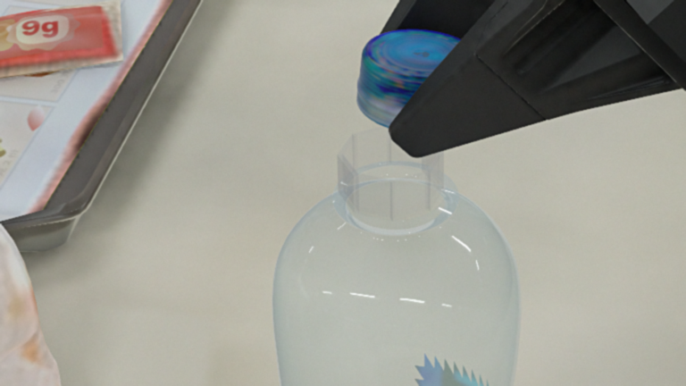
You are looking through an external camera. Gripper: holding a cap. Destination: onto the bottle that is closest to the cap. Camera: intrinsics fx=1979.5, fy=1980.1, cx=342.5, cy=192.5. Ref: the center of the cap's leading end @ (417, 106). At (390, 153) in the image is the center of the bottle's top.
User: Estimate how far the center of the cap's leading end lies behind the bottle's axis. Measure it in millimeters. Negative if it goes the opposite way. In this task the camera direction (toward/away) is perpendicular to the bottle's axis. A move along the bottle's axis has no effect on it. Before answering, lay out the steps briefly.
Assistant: Leading end at (417, 106), bottle at (390, 153)
Gap along the axis ≈ 5.0 mm
Pushed straight on, it lands at (417, 121)
Its miss has a component of 30.9 px away from the viewer
Scale that way ≈ 2.08 px/mm
Offset = 30.9 / 2.08 = 14.9 mm
Answer: 14.9
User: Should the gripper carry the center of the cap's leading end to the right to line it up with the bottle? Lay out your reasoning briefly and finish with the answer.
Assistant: Leading end at (417, 106), bottle at (390, 153)
Gap along the axis ≈ 5.0 mm
Pushed straight on, it lands at (417, 121)
Its miss has a component of 26.7 px to the right
Scale that way ≈ 3.81 px/mm
Offset = 26.7 / 3.81 = 7.0 mm
Answer: No
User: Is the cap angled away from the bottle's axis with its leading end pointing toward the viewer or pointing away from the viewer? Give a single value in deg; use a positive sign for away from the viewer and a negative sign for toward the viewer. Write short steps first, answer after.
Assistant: If it were straight, the cap would be seen about 58° from end-on
It's seen about 63° from end-on
Its top leans 63 - 58 = 5° away from the viewer, so its leading end points toward the viewer
Answer: -5
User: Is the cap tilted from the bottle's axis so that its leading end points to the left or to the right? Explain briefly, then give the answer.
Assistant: Leading end at (417, 106)
10 mm back along its center line: (420, 72)
If it were straight, that would be at (417, 73)
The difference has a component of 3.6 px to the right
At about 3.82 px/mm, that's 3.6 / 3.82 = 0.9 mm
Its top leans asin(0.9 / 10) = 5° that way, so its leading end points to the left
Answer: Left
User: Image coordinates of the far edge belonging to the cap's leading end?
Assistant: (416, 78)
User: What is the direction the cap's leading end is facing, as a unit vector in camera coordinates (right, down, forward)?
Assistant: [-0.07, 0.86, 0.50]
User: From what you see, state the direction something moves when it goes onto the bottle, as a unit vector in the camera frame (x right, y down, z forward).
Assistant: [0.02, 0.82, 0.57]
